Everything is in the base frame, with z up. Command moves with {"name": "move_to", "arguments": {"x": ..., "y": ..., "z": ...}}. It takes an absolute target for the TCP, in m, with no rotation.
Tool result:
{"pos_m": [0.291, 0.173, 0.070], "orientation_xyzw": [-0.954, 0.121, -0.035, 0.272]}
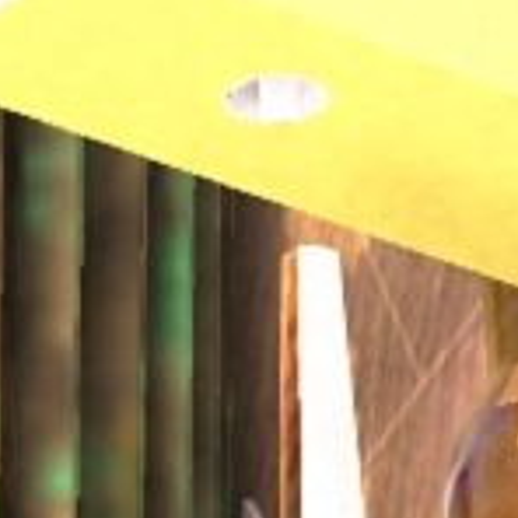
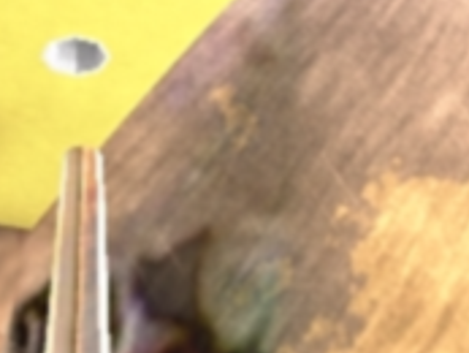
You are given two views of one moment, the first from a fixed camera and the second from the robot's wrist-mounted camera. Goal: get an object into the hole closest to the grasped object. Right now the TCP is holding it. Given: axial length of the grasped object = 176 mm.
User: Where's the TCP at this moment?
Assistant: [0.291, 0.173, 0.070]
